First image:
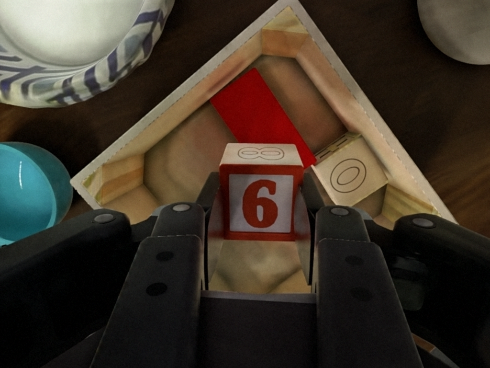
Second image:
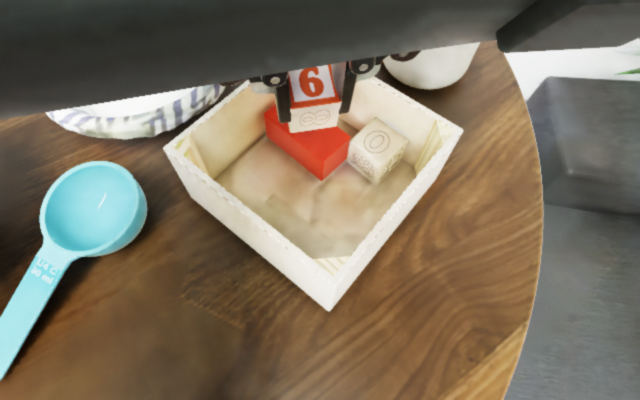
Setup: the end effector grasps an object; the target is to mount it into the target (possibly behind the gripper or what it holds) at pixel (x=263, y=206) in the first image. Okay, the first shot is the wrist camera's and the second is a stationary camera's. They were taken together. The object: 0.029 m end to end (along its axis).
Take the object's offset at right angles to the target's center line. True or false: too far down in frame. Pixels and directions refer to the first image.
False
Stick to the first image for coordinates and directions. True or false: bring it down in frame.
True
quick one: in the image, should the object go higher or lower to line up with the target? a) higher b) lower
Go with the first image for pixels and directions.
b
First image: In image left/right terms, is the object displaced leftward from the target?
Yes
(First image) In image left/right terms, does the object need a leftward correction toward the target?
No
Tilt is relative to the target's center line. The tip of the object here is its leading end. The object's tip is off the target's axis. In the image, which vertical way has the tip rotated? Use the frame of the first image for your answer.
Up
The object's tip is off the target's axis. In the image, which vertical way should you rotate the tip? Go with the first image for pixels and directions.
Down
